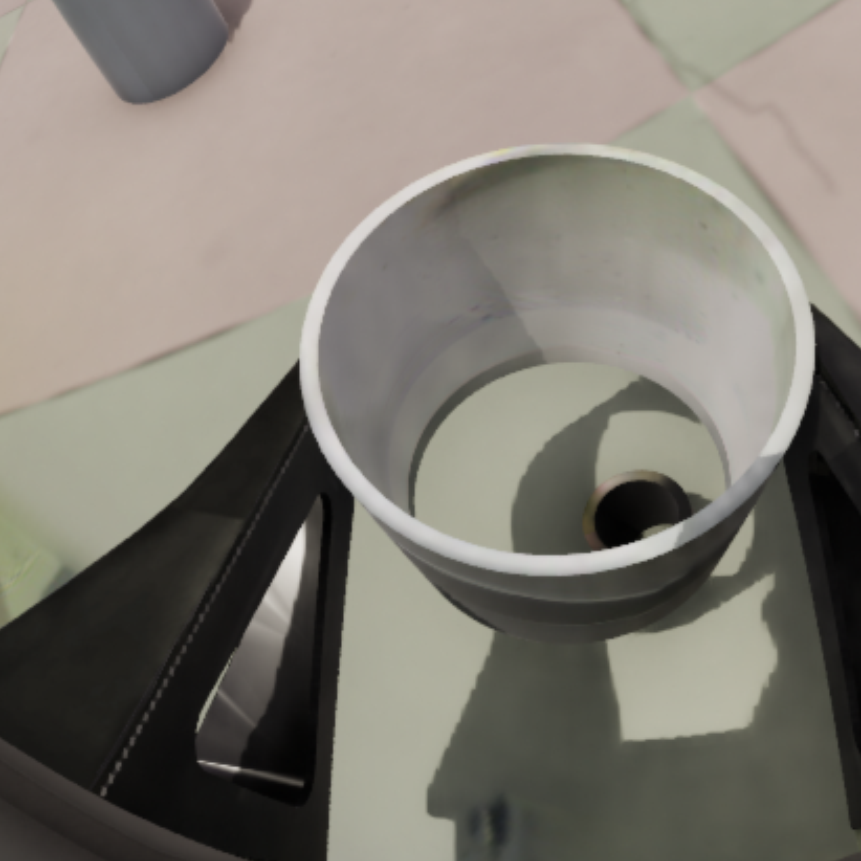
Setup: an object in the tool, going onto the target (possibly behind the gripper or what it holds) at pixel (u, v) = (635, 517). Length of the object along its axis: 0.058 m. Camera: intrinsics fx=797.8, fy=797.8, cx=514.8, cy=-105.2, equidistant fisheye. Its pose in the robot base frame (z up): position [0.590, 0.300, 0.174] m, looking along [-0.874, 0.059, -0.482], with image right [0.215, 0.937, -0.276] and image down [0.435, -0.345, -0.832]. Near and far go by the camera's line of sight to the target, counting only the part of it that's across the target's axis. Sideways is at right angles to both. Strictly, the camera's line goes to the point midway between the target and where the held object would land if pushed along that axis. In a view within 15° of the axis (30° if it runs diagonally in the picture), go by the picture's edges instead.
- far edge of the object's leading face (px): (486, 374)
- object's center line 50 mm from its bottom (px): (557, 361)
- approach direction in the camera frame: [0.28, 0.83, 0.48]
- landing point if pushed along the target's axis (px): (579, 501)

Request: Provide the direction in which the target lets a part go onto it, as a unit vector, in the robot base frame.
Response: [0.00, 0.00, -1.00]

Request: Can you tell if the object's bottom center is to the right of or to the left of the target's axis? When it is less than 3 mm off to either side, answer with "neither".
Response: left

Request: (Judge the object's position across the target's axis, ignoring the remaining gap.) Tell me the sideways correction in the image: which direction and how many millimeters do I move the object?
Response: Right, 6 mm

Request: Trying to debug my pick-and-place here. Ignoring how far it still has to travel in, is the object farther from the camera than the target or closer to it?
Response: Farther

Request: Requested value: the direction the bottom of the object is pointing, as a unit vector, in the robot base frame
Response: [-0.03, -0.20, -0.98]

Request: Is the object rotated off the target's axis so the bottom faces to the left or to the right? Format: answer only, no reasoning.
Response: left

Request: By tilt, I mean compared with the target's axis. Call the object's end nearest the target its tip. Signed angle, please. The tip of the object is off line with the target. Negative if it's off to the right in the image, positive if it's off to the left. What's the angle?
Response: 10°
